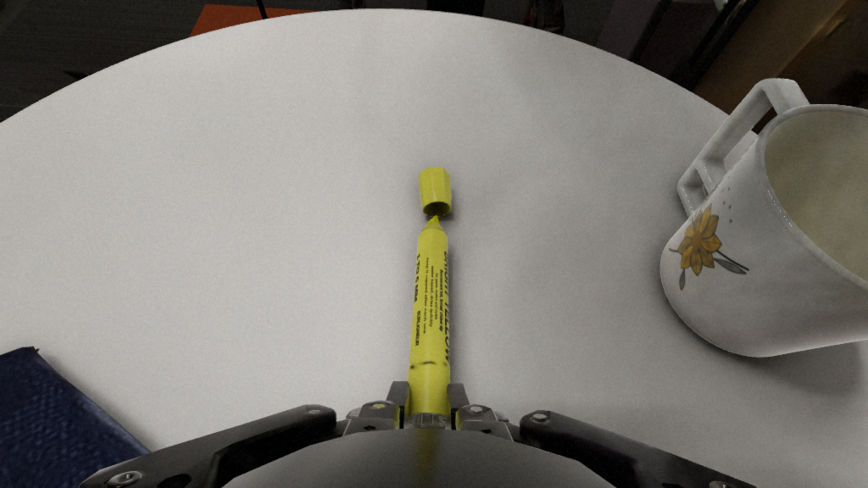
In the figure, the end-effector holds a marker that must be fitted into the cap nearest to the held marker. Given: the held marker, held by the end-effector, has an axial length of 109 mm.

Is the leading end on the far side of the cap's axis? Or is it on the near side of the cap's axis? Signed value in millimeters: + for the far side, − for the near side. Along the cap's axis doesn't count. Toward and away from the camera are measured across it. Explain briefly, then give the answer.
Leading end at x=434, y=216, cap at x=436, y=209
Gap along the axis ≈ 4.5 mm
Pushed straight in, it lands at x=433, y=209
Its miss has a component of 0.0 px to the far side
Scale that way ≈ 0.97 px/mm
Offset = 0.0 / 0.97 = 0.0 mm
Answer: 0.0
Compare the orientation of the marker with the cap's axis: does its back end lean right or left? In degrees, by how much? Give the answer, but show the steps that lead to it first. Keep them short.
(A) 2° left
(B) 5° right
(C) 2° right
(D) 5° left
Leading end at x=434, y=216
50 mm back along its center line: x=432, y=292
If it were straight, that would be at x=442, y=300
The difference has a component of 9.2 px left
At about 2.04 px/mm, that's 9.2 / 2.04 = 4.5 mm
Its back end leans asin(4.5 / 50) = 5° that way, so its leading end points right
Answer: D
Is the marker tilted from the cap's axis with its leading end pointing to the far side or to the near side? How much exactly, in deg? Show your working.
If it were straight, the marker would be seen about 58° from end-on
It's seen about 47° from end-on
Its back end leans 58 - 47 = 11° to the near side, so its leading end points to the far side
Answer: 11° to the far side
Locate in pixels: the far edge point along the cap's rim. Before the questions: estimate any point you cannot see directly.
x=437, y=216
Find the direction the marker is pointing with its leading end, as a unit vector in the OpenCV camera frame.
[0.02, -0.77, 0.64]
